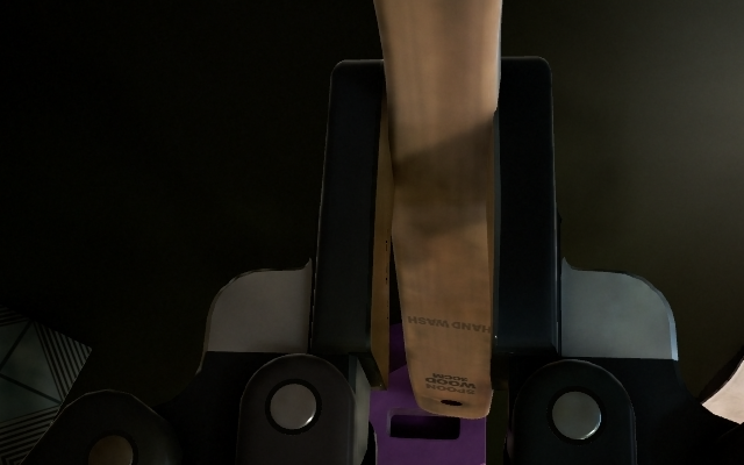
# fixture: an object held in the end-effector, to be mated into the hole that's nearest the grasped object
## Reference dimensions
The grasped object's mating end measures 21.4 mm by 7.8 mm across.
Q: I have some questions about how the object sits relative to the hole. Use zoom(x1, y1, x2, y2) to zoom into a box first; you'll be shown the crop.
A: zoom(330, 215, 580, 465)
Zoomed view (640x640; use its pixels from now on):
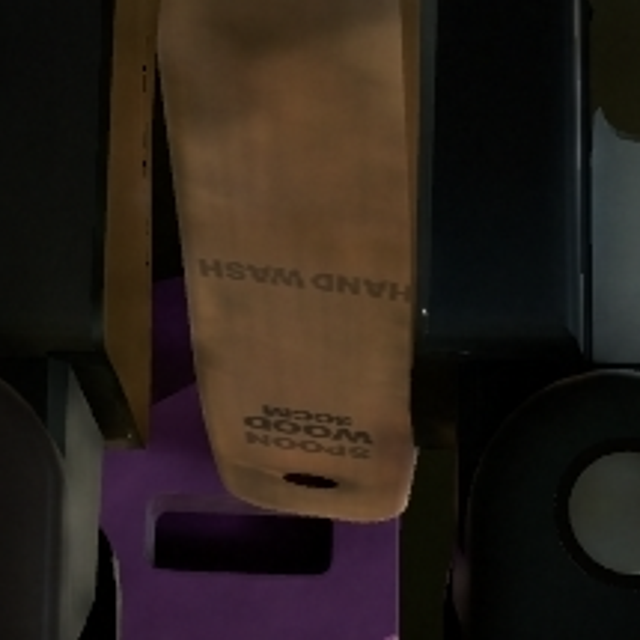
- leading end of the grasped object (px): [317, 487]
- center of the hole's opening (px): [238, 533]
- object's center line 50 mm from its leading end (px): [312, 379]
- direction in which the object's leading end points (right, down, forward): [0.10, 0.39, 0.91]
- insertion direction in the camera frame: [0.11, 0.39, 0.92]
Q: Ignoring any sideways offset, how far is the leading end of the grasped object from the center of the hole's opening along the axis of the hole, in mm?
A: Can't tell exactly from nearly end-on: roughly 6 to 35 mm. A look from the side would help.
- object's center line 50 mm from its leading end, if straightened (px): [306, 383]
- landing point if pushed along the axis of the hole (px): [319, 511]
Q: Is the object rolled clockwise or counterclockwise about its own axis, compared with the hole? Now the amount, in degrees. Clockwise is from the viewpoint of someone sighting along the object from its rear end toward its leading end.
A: clockwise, 6 degrees
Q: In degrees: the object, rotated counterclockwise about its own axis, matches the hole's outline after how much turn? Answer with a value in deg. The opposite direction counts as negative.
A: +6
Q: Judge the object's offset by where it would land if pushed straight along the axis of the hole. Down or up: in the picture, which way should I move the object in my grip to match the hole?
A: down
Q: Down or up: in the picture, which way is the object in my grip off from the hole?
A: up
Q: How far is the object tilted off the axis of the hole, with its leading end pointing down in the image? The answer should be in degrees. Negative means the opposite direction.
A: 0
